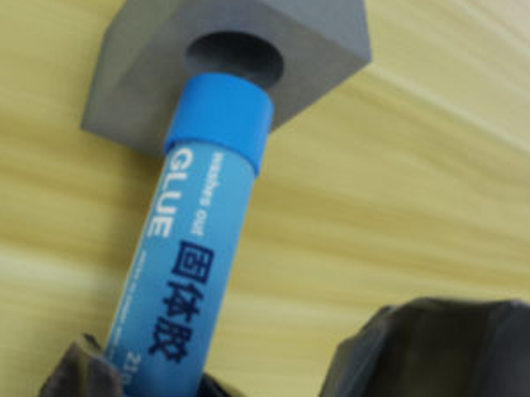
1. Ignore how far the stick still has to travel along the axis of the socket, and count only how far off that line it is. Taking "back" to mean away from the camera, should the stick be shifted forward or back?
forward
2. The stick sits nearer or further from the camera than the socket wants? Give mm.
Further, 8.5 mm.
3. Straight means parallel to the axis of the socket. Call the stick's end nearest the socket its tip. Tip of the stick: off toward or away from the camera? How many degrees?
Toward, 4°
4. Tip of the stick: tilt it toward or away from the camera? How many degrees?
Away, 4°
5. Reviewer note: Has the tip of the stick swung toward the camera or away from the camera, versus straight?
The tip has swung 4° toward the camera.
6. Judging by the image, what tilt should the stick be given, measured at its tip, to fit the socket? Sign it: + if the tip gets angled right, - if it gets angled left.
-10°
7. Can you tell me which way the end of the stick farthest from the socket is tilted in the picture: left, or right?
Left
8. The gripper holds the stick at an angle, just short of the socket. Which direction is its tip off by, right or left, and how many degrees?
Right, 10 degrees
